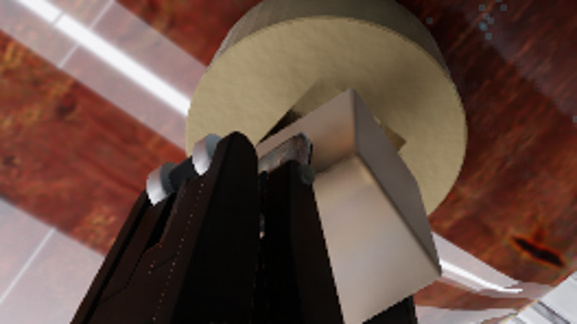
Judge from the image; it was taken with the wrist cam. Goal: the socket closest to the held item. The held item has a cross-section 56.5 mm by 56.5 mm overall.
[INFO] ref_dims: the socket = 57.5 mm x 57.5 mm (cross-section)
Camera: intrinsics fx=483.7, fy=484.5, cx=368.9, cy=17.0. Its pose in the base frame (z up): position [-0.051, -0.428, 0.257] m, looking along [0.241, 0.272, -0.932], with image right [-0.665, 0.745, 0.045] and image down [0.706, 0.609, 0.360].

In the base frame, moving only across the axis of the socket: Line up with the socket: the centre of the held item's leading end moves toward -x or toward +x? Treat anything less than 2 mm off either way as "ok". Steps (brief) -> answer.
Move to the right ≈ -3.1 mm, along [-0.61, 0.79, 0.00]
Move further from the camera ≈ 8.8 mm, along [0.79, 0.61, 0.00]
x: -3.1 × -0.61 + 8.8 × 0.79 = 8.8 mm
So: +x

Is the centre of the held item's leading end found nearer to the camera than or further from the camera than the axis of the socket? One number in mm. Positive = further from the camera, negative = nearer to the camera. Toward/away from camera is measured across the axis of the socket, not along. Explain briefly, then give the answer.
Leading end at (333, 167), socket at (328, 147)
Gap along the axis ≈ 26.4 mm
Pushed straight in, it lands at (334, 132)
Its miss has a component of 14.8 px nearer to the camera
Scale that way ≈ 1.67 px/mm
Offset = 14.8 / 1.67 = 8.9 mm
So: -8.9

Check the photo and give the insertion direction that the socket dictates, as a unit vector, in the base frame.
[0.00, 0.00, -1.00]

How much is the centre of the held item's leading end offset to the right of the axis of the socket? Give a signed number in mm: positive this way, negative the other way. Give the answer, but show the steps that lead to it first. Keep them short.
Leading end at (333, 167), socket at (328, 147)
Gap along the axis ≈ 26.4 mm
Pushed straight in, it lands at (334, 132)
Its miss has a component of 6.2 px to the right
Scale that way ≈ 1.99 px/mm
Offset = 6.2 / 1.99 = 3.1 mm
So: +3.1

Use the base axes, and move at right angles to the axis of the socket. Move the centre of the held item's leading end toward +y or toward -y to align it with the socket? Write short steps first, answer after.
Move to the right ≈ -3.1 mm, along [-0.61, 0.79, 0.00]
Move further from the camera ≈ 8.8 mm, along [0.79, 0.61, 0.00]
y: -3.1 × 0.79 + 8.8 × 0.61 = 2.9 mm
So: +y

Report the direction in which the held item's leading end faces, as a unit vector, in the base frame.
[0.12, 0.09, -0.99]

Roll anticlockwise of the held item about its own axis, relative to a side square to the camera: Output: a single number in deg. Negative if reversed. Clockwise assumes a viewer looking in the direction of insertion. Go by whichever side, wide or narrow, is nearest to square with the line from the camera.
+34

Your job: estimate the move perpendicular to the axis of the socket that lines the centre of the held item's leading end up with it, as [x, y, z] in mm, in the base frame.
[8.9, 3.0, 0.0]

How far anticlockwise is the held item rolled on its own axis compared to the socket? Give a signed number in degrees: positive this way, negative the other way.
-17

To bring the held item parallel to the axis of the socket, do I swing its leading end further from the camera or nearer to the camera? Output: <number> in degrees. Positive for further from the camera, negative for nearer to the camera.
-9

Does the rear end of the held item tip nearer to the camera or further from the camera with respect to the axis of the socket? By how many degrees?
nearer, 9 degrees
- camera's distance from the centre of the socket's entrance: 25.5 cm
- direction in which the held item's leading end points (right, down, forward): [-0.06, -0.22, 0.97]
